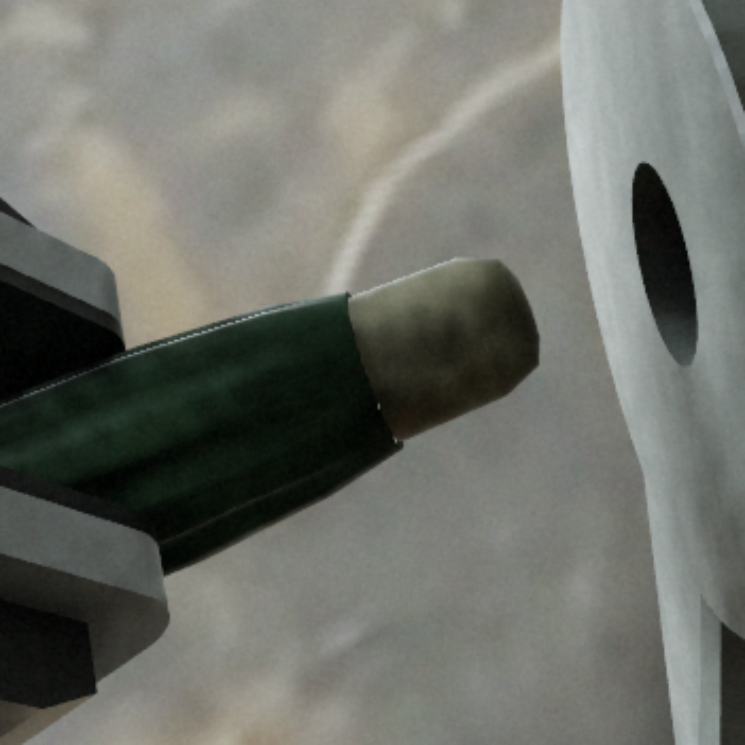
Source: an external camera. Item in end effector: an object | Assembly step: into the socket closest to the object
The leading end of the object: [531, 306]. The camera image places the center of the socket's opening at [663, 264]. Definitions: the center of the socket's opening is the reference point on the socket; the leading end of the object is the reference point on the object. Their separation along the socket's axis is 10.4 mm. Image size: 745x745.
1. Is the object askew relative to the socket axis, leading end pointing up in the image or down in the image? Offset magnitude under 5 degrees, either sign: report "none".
Up
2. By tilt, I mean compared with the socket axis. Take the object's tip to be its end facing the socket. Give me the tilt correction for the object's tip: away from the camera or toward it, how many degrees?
Away from the camera, 12°
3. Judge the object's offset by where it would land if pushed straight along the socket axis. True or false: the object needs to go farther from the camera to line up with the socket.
False
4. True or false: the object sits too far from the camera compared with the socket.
True
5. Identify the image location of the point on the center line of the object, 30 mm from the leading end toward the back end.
[149, 460]
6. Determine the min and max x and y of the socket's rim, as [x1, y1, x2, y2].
[631, 162, 697, 367]
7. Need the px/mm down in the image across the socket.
13.2
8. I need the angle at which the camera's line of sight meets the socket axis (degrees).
76 degrees
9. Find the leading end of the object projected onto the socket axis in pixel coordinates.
[532, 294]
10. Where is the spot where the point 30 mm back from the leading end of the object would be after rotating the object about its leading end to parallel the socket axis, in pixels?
[123, 402]
